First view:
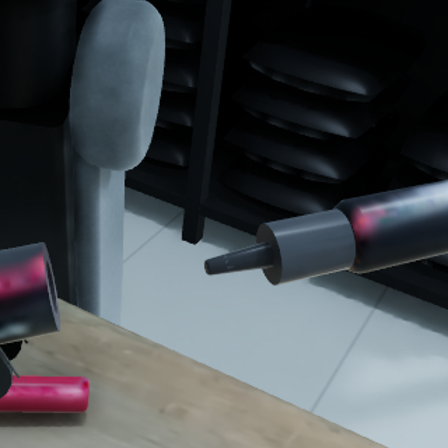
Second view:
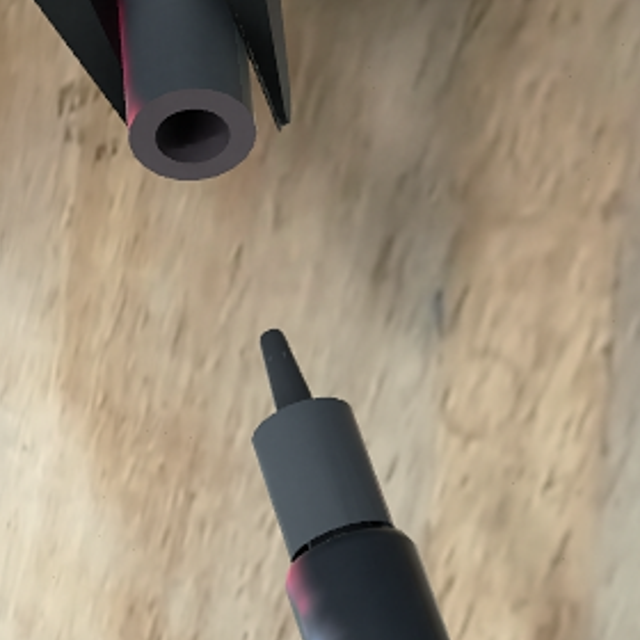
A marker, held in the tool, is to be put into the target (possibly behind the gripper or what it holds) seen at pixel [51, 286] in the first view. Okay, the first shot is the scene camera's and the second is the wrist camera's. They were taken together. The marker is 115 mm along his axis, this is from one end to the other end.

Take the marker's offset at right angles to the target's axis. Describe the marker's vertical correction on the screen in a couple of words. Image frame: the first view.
Move it up

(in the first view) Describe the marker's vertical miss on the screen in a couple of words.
Too far down

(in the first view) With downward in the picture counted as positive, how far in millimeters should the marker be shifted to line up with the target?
-2.0 mm

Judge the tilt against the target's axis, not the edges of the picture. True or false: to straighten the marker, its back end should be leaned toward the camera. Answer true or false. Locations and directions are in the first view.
true

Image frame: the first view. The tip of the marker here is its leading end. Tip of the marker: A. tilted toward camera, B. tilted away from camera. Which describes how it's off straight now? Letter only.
A

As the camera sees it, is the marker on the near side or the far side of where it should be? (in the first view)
the far side

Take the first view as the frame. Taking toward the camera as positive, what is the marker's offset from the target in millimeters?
-6.6 mm

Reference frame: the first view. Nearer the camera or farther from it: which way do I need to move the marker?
Nearer the camera.
